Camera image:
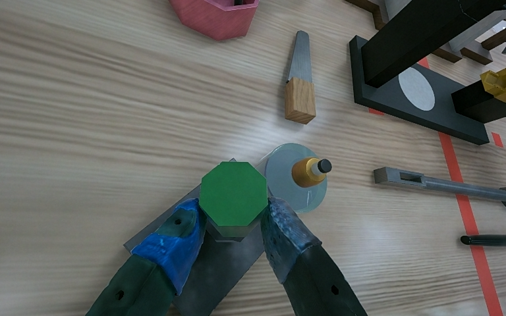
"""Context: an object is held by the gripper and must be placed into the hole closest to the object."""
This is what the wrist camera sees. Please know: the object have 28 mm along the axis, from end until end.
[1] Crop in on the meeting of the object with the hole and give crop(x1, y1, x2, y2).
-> crop(170, 150, 310, 290)
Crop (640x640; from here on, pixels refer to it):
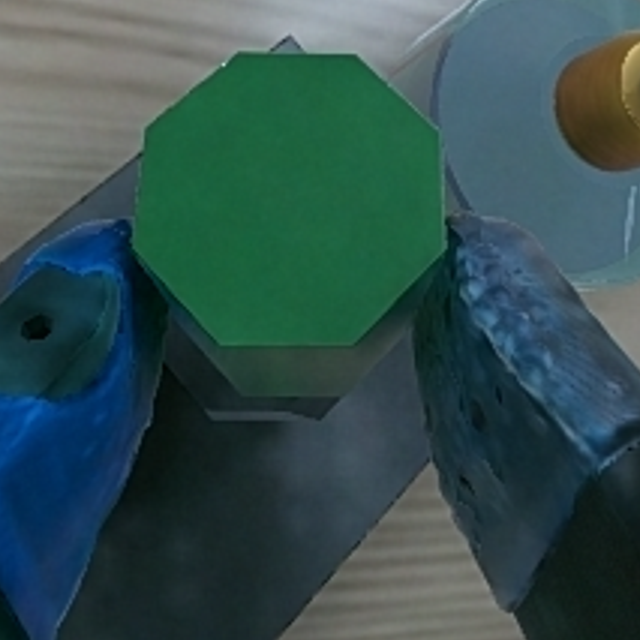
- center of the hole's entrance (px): (276, 282)
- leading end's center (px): (298, 275)
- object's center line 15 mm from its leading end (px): (295, 234)
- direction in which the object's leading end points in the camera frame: [-0.06, 0.47, 0.88]
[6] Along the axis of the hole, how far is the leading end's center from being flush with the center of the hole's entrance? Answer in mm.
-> Can't tell exactly from nearly end-on: about 5 to 17 mm. A look from the side would help.
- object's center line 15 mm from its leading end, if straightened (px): (343, 265)
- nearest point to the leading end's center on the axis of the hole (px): (298, 277)
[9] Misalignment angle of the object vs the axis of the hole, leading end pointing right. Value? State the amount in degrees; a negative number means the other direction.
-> 17
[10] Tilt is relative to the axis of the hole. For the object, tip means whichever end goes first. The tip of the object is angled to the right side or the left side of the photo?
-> It is angled to the right side.
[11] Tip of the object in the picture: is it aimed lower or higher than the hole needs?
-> lower
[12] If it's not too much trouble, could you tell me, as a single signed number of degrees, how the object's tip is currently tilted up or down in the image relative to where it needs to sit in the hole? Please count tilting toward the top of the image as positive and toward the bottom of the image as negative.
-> -10°
